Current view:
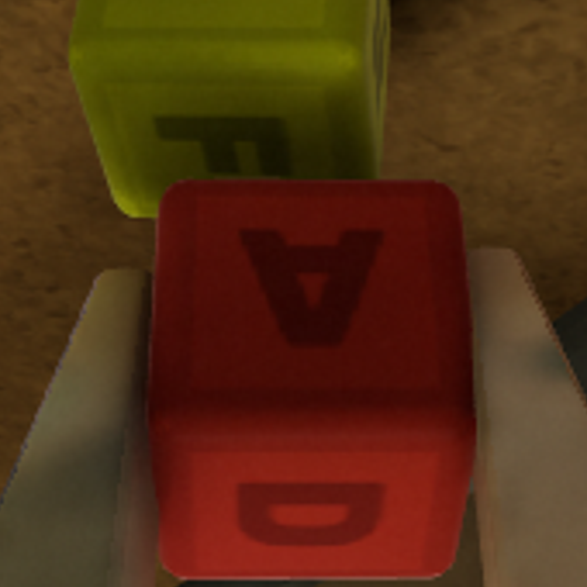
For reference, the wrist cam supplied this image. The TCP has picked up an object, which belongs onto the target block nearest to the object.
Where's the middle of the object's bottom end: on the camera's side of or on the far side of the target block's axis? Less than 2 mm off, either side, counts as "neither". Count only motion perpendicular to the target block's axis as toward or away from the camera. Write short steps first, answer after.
Leading end at (306, 259), target block at (227, 150)
Gap along the axis ≈ 8.7 mm
Pushed straight on, it lands at (312, 200)
Its miss has a component of 40.1 px away from the camera
Scale that way ≈ 4.7 px/mm
Offset = 40.1 / 4.7 = 8.5 mm
=> Far side

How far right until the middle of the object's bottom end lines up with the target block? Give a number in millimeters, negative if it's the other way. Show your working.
Leading end at (306, 259), target block at (227, 150)
Gap along the axis ≈ 8.7 mm
Pushed straight on, it lands at (312, 200)
Its miss has a component of 90.0 px right
Scale that way ≈ 8.24 px/mm
Offset = 90.0 / 8.24 = 10.9 mm
=> -10.9

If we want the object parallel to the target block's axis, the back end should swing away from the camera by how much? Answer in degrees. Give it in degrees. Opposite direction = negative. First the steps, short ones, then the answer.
If it were straight, the object would be seen about 58° from end-on
It's seen about 52° from end-on
Its back end leans 58 - 52 = 6° towards the camera, so its leading end points away from the camera
=> 6

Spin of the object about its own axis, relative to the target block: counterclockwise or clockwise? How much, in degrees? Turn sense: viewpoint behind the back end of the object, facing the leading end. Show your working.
Across its leading end, its midline runs from (169, 259) to (442, 260)
Matched to the target block, that would run from (171, 269) to (442, 250)
So it's rolled about 7° clockwise
=> 7° clockwise

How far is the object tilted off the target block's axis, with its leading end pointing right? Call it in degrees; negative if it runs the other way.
-5

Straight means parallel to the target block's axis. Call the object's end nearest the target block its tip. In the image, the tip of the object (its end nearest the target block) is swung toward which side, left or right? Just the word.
left

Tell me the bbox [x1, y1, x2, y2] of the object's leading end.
[164, 169, 455, 339]

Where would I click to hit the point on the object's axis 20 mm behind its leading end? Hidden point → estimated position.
(309, 400)

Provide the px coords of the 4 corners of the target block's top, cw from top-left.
(67, 64), (351, 65), (370, 227), (120, 223)

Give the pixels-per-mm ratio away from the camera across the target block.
4.9

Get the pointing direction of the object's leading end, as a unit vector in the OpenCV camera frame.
[-0.02, -0.75, 0.66]

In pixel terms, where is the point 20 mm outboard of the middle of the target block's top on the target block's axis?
(207, 294)

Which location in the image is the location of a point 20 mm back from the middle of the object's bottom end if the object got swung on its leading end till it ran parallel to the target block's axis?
(291, 409)

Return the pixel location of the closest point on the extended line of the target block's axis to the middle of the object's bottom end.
(219, 210)
